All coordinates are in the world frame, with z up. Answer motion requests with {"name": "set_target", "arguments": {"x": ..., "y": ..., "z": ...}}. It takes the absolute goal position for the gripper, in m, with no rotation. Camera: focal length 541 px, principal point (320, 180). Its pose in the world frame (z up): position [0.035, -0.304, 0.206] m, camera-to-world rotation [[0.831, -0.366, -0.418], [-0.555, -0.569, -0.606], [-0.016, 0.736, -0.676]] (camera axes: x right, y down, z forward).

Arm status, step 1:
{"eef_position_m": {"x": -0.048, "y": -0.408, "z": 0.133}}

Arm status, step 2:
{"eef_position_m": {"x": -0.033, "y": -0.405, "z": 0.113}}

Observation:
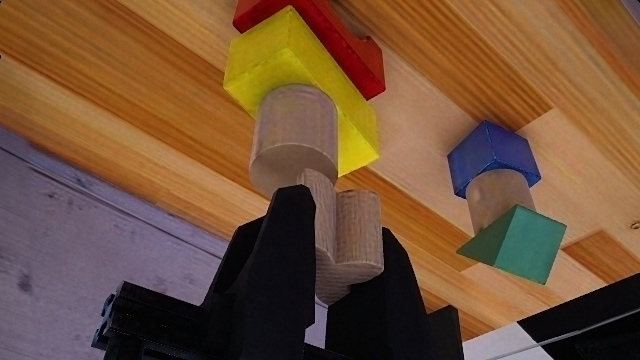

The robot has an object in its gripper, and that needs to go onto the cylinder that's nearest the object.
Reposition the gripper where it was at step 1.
{"name": "set_target", "arguments": {"x": -0.048, "y": -0.408, "z": 0.133}}
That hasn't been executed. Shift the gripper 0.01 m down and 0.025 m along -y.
{"name": "set_target", "arguments": {"x": -0.033, "y": -0.430, "z": 0.103}}
